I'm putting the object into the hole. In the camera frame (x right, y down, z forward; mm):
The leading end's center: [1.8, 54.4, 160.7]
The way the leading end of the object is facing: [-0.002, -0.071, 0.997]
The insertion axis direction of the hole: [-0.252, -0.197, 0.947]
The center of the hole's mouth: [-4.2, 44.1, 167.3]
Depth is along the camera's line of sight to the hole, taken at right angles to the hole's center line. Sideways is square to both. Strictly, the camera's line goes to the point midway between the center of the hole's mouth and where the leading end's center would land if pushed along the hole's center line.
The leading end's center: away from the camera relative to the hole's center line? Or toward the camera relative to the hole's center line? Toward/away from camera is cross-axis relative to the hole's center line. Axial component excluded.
Away

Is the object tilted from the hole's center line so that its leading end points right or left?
Right

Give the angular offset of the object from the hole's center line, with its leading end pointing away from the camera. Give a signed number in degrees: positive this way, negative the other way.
13
